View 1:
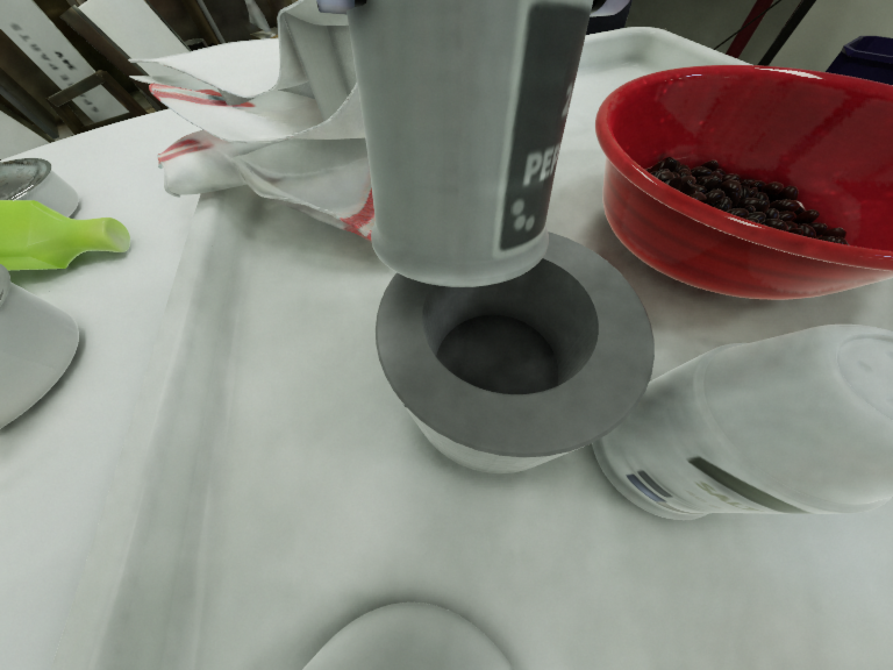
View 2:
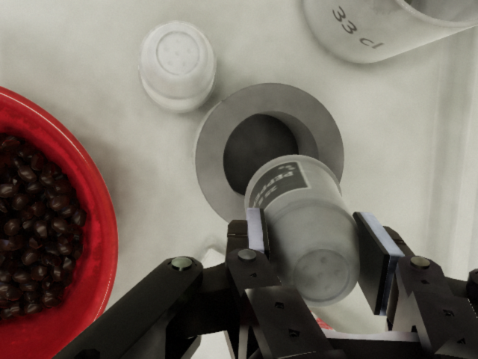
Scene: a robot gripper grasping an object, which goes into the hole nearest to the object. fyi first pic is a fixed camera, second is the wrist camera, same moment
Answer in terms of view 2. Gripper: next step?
Tilt the object's back end 7.5 degrees to the right and 10.4 degrees toward the top of the picture, pivoting on its leading end. Shift the object 7 mm to the left and 19 mm toward the top of the picture. Then push it straight in.
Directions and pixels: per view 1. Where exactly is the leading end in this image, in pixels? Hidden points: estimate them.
[459, 236]
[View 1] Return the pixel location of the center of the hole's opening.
[507, 311]
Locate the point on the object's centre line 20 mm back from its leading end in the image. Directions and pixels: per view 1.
[461, 151]
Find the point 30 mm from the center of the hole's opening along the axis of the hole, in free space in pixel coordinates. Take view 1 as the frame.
[527, 221]
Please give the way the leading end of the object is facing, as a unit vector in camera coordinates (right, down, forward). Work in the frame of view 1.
[0.00, 0.68, 0.73]
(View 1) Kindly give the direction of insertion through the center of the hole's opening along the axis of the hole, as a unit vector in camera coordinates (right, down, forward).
[0.06, 0.51, 0.86]
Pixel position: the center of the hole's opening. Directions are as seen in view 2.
[271, 160]
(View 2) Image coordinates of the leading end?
[292, 201]
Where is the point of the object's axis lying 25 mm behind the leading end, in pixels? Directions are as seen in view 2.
[300, 220]
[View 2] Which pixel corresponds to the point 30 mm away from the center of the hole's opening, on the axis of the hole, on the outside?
[286, 165]
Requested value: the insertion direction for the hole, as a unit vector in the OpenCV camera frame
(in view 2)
[-0.14, -0.11, 0.98]
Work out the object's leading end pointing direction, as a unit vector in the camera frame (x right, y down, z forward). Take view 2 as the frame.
[-0.01, -0.29, 0.96]
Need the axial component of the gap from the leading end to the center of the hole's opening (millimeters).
15
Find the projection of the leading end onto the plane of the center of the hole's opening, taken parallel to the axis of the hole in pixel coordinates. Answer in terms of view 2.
[285, 196]
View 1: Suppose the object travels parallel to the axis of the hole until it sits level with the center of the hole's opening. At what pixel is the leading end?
[460, 274]
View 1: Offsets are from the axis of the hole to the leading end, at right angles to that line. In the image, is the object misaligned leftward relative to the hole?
Yes
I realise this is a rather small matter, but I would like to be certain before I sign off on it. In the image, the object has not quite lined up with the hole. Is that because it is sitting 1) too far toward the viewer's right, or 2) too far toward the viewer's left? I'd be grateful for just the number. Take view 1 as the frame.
2
